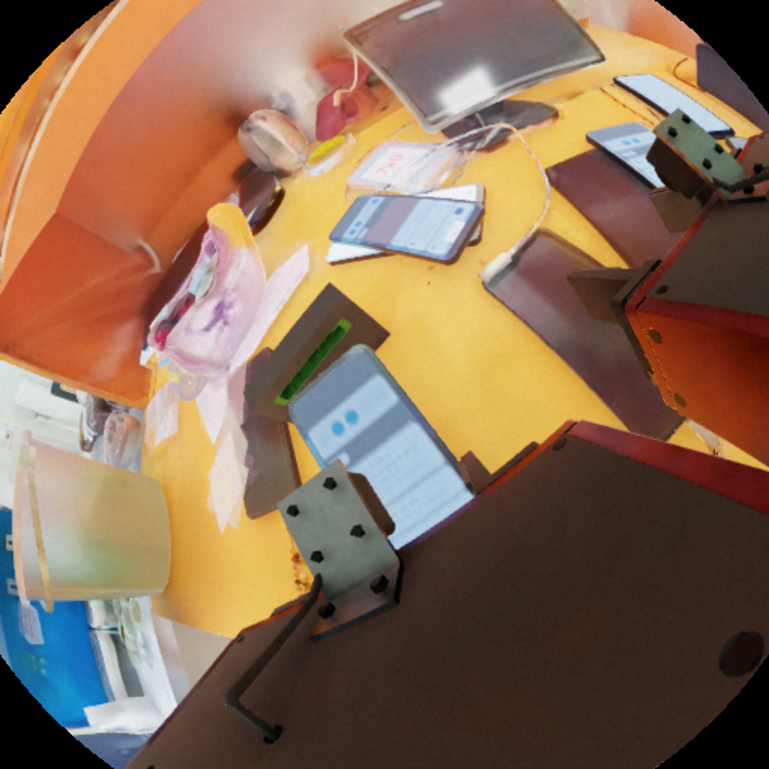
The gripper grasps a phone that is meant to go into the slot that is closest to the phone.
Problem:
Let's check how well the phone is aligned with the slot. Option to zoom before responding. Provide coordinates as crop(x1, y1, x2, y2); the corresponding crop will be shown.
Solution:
crop(110, 250, 490, 630)
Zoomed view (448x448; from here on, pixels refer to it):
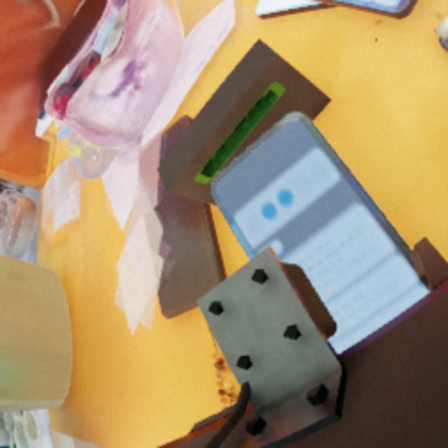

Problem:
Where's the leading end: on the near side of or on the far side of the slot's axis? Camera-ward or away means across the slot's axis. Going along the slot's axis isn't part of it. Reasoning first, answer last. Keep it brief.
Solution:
Leading end at [252, 147], slot at [238, 135]
Gap along the axis ≈ 30.3 mm
Pushed straight in, it lands at [230, 117]
Its miss has a component of 19.3 px to the near side
Scale that way ≈ 1.18 px/mm
Offset = 19.3 / 1.18 = 16.4 mm
Answer: Near side

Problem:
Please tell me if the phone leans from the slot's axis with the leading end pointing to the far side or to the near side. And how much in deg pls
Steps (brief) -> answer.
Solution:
Leading end at [252, 147]
50 mm back along its center line: [303, 221]
If it were straight, that would be at [301, 211]
The difference has a component of 12.4 px to the far side
At about 1.03 px/mm, that's 12.4 / 1.03 = 12.0 mm
Its back end leans asin(12.0 / 50) = 14° that way, so its leading end points to the near side
Answer: 14 deg to the near side
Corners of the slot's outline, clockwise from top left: [268, 88], [279, 96], [211, 178], [199, 173]
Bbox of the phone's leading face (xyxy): [211, 110, 295, 181]
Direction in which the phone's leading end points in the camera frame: [-0.56, -0.75, 0.35]
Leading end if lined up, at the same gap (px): [260, 165]
